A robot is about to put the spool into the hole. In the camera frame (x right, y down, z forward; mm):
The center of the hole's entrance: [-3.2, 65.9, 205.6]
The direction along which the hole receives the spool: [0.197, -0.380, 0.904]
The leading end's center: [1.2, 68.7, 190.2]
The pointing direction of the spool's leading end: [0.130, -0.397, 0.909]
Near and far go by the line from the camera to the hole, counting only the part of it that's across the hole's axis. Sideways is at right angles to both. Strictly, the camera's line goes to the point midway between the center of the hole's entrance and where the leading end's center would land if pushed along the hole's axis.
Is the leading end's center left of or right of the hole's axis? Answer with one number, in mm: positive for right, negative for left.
6
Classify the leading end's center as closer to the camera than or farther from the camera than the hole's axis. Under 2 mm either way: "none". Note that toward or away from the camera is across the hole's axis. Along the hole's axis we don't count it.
closer
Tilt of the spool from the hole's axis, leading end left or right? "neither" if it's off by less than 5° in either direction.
neither
